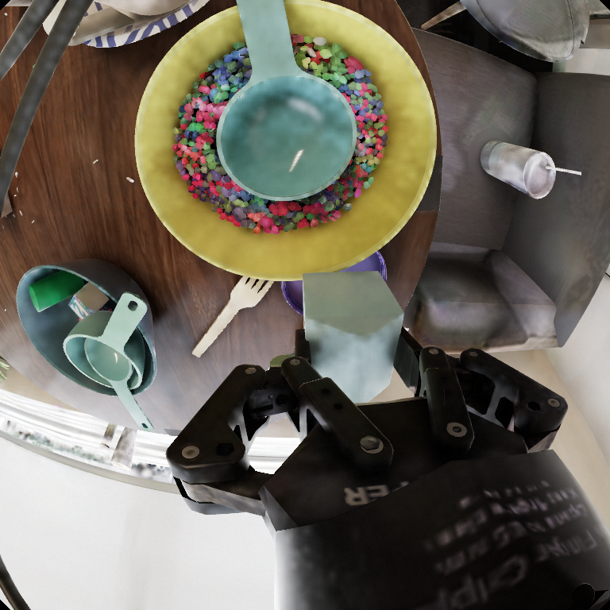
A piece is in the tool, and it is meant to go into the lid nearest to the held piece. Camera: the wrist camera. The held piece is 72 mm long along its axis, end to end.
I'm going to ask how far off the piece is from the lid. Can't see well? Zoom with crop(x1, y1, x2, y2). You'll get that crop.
crop(160, 150, 510, 500)
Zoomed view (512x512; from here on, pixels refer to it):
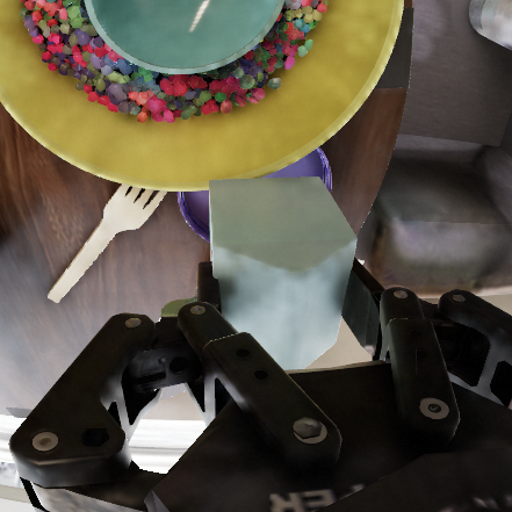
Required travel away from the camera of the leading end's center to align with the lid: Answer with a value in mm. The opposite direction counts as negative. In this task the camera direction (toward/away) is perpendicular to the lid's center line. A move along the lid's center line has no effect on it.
16.6
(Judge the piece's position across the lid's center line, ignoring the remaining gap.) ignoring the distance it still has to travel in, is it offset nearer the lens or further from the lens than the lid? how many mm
nearer the lens, 16.6 mm
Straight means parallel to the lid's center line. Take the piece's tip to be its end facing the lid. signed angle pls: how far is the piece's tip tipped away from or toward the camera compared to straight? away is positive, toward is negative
+7°
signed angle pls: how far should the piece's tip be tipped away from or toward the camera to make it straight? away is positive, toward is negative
-7°
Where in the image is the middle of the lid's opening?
[255, 193]
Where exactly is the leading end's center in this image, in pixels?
[263, 226]
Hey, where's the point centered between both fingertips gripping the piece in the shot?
[274, 276]
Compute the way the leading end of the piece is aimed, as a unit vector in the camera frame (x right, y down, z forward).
[-0.04, -0.49, 0.87]
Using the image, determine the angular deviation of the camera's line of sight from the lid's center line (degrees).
34
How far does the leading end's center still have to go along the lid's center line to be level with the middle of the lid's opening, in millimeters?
54.5 mm
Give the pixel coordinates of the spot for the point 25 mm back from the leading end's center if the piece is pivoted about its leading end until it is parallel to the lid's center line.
[270, 261]
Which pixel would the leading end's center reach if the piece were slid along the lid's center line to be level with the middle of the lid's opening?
[251, 169]
